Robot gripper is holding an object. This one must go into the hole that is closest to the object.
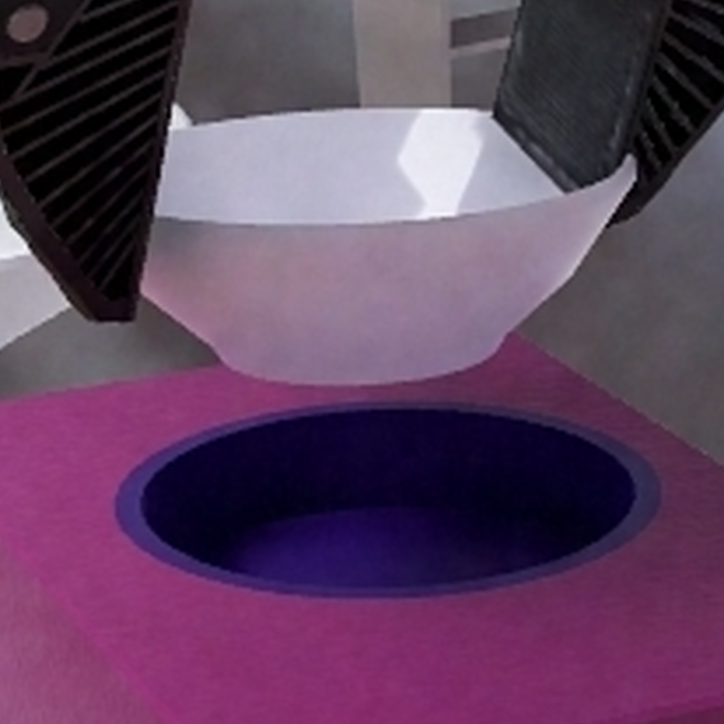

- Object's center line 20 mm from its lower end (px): (352, 193)
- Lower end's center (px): (359, 347)
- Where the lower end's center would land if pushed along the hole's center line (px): (364, 489)
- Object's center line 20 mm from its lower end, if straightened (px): (354, 195)
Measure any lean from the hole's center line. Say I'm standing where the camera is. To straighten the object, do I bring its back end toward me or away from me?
Toward
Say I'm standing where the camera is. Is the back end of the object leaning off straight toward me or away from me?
Away
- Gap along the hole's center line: 19 mm
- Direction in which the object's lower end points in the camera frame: [0.04, 0.98, 0.21]
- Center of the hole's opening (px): (387, 492)
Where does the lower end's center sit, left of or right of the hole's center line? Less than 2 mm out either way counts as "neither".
Left
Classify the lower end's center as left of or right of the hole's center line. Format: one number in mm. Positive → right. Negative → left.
-3
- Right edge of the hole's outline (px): (635, 484)
